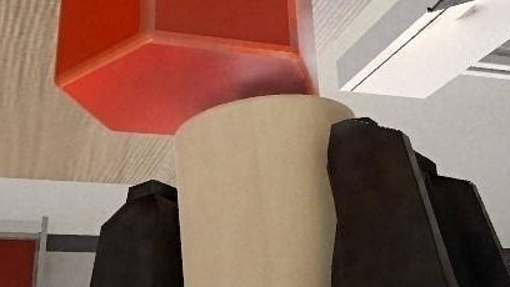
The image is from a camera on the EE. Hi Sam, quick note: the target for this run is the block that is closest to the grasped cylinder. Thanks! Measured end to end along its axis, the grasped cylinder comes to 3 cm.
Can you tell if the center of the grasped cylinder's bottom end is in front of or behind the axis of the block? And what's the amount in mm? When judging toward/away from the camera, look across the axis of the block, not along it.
in front, 0.5 mm
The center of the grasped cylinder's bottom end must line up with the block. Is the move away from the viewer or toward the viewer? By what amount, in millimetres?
away, 0.5 mm
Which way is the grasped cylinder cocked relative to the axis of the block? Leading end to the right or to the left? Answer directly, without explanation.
left
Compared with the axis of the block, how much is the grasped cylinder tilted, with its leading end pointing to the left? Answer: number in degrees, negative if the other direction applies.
4
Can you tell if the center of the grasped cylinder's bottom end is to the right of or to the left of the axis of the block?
right
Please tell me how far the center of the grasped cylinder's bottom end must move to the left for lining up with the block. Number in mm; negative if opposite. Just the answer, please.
11.0
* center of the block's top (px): [193, 98]
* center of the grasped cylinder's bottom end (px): [264, 129]
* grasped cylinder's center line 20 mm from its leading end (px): [281, 258]
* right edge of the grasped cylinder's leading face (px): [354, 119]
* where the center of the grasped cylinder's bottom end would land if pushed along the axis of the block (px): [262, 95]
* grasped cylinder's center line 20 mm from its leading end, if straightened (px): [270, 259]
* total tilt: 4 degrees
